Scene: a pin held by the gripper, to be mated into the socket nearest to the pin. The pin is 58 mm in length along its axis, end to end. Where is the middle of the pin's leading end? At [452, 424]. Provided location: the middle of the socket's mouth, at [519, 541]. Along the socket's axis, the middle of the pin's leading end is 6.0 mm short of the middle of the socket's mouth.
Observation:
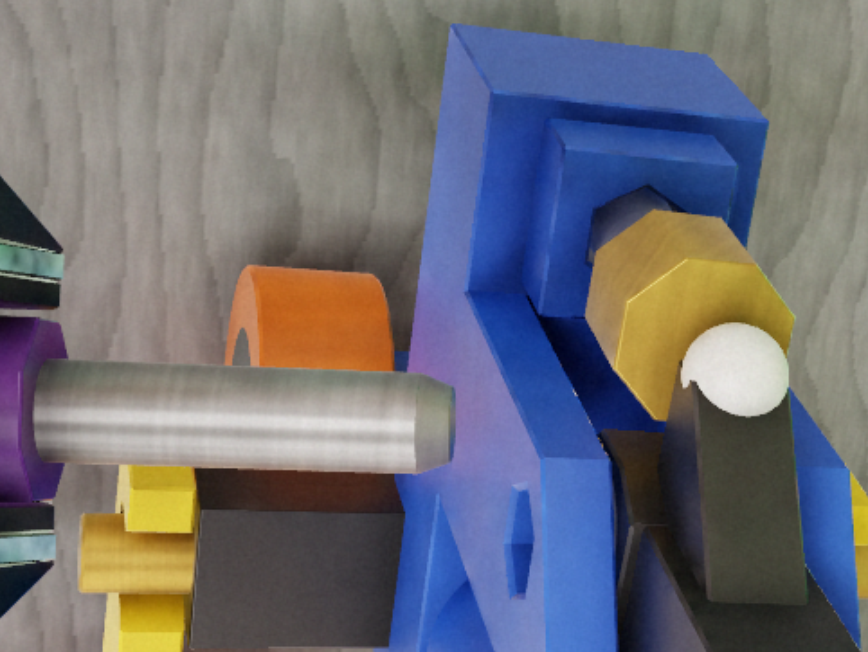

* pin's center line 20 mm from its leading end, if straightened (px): [183, 411]
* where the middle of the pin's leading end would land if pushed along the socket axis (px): [528, 428]
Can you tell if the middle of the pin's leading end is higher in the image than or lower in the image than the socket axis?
higher
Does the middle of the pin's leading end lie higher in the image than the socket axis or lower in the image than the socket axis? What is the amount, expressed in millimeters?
9 mm higher
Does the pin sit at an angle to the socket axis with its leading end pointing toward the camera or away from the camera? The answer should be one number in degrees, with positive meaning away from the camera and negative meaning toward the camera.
-16
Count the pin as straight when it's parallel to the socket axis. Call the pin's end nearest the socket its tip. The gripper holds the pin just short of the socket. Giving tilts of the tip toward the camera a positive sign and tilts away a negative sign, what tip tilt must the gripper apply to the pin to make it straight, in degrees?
-16°
